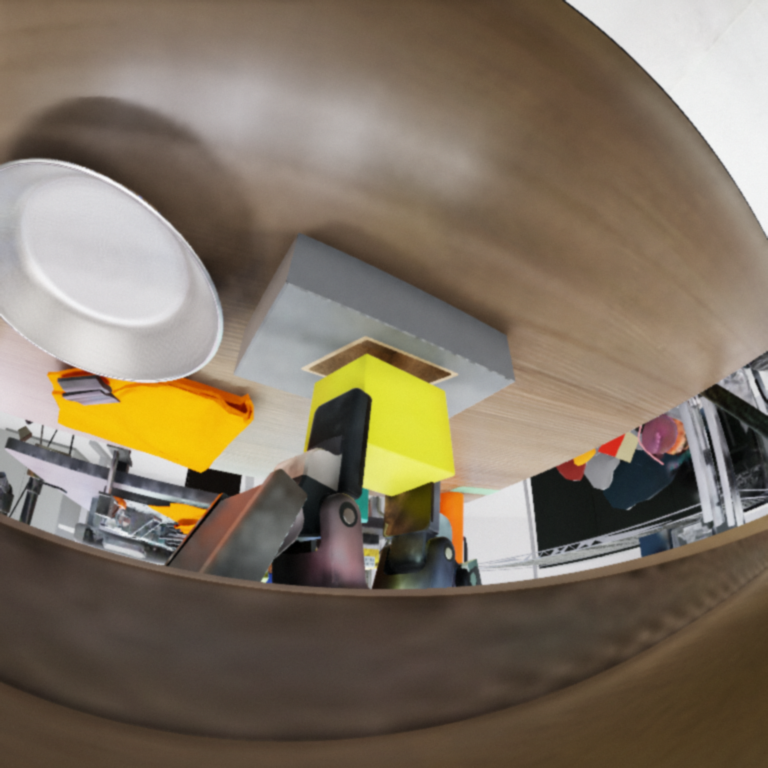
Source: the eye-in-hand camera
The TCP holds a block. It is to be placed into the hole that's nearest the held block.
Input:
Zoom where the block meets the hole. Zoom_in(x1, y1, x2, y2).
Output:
zoom_in(250, 330, 500, 580)
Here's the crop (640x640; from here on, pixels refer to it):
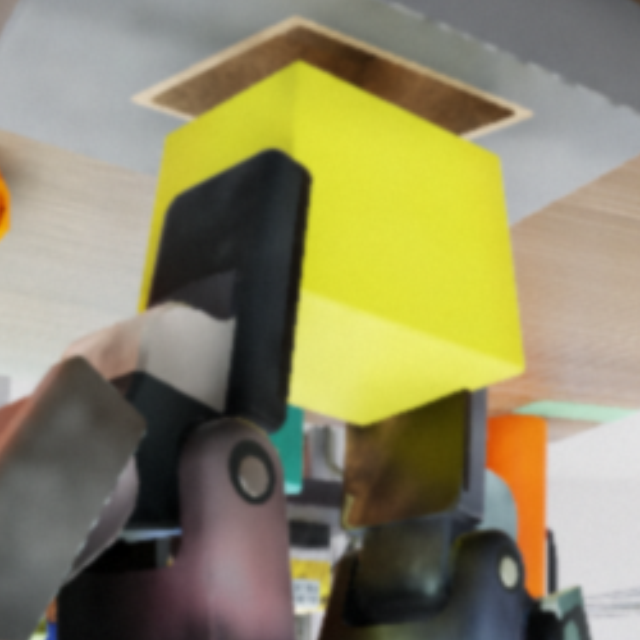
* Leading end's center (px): (333, 146)
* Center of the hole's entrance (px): (333, 106)
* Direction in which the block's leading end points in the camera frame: [0.01, -0.73, 0.68]
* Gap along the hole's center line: 9.0 mm
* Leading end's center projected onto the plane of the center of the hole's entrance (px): (334, 98)
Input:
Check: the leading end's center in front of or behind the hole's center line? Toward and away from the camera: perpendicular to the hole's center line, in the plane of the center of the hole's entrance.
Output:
In front
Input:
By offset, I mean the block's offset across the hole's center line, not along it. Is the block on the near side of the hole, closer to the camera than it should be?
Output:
Yes
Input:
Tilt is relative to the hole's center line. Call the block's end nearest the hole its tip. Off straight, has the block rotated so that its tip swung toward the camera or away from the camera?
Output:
Away from the camera
